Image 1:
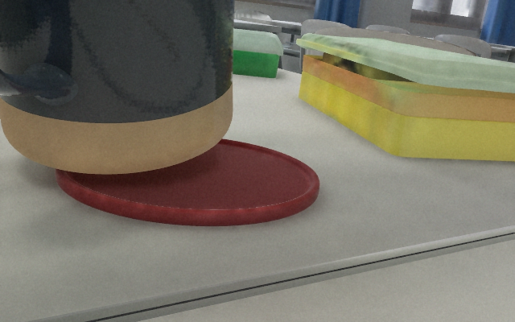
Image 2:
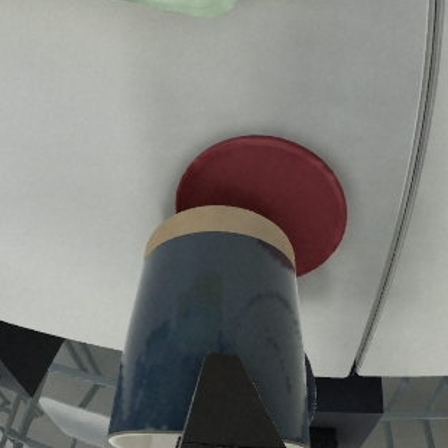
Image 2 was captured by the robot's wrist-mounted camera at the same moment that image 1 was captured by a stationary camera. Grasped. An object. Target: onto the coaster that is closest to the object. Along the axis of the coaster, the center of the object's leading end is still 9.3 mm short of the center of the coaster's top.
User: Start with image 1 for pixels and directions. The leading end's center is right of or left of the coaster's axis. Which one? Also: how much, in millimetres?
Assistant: Left, 24.6 mm

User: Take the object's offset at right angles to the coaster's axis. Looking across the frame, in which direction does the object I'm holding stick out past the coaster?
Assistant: To the left.

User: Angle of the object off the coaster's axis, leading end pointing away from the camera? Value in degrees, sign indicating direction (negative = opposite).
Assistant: 11.1

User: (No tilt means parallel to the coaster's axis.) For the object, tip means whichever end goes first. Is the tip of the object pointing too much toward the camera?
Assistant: No

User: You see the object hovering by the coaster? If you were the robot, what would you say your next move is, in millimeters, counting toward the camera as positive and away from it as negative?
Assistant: +11.2 mm

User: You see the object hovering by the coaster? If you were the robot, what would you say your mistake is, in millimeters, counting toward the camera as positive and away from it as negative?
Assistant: -11.2 mm

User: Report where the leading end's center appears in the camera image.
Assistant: (122, 127)

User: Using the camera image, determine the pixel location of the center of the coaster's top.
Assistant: (191, 164)

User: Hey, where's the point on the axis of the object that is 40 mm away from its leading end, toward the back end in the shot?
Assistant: (114, 14)

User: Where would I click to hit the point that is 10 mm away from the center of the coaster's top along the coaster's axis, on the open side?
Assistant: (193, 137)

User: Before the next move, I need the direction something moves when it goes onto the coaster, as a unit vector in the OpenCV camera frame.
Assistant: [-0.10, 0.96, 0.26]

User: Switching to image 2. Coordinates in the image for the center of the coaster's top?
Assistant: (259, 219)

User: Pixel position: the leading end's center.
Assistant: (219, 255)

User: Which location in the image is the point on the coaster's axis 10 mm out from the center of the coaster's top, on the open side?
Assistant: (257, 231)

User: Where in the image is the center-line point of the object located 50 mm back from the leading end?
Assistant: (214, 339)

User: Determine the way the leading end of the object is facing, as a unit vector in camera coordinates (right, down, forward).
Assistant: [0.05, -0.69, 0.72]

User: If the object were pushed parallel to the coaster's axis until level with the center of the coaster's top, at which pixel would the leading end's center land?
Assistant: (223, 244)

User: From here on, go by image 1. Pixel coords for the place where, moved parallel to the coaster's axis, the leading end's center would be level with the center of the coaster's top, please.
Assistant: (122, 152)

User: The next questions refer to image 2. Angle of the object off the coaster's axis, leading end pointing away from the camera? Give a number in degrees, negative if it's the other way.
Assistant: -7.3

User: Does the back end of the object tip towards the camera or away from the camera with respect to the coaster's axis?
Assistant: Away
